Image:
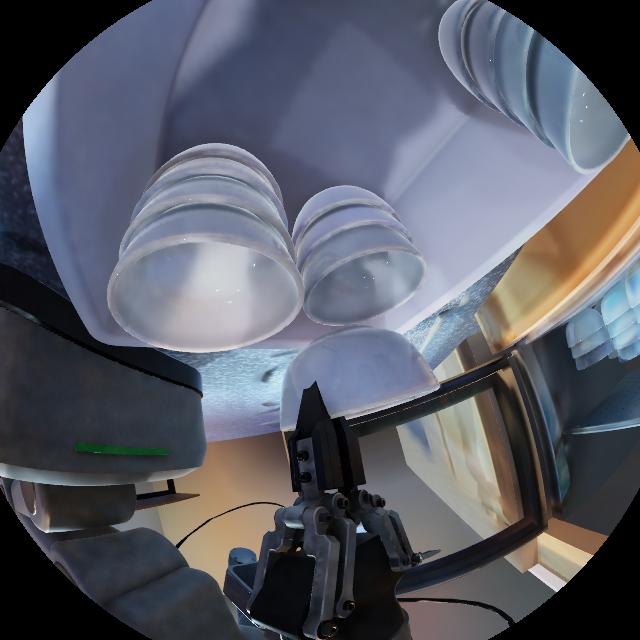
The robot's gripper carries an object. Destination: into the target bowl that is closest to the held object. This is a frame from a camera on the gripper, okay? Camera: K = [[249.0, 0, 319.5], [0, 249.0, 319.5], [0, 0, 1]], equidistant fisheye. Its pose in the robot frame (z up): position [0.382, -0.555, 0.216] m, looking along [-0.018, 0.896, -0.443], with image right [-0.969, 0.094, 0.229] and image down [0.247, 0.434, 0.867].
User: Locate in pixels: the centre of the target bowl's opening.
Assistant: (368, 293)
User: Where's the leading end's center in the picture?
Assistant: (342, 342)
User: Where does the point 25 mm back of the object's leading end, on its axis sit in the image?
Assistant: (351, 373)
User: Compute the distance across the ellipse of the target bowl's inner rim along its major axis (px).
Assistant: 124 px
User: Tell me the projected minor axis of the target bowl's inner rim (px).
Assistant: 62 px
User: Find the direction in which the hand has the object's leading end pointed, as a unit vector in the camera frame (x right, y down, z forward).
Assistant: [-0.22, -0.88, 0.42]
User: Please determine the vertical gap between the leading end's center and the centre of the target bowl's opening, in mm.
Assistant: 38.3 mm
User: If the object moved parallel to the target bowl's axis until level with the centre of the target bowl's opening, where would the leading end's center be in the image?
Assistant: (330, 299)
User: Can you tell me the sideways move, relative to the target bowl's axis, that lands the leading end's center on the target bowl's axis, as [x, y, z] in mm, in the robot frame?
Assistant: [-33.6, 5.9, 0.0]
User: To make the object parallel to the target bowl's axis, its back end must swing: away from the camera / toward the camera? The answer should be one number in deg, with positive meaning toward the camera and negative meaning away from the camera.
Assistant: +1.2
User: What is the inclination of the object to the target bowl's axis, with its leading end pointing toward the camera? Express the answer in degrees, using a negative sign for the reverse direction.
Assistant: +1.2
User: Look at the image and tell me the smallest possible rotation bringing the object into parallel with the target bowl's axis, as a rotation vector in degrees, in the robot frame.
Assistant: [1, -1, 0]
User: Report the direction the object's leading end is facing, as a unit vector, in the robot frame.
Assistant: [-0.01, -0.02, -1.00]
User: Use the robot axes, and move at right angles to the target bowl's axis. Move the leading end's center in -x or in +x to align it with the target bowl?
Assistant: -x
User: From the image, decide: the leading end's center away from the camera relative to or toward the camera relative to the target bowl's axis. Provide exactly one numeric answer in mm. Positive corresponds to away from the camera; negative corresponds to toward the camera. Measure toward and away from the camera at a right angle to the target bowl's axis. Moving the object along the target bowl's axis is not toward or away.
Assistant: -11.8
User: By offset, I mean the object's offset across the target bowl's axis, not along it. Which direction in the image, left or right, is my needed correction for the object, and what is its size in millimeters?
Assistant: Right, 32.0 mm
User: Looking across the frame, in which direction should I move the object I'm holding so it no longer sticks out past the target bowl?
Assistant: To the right.
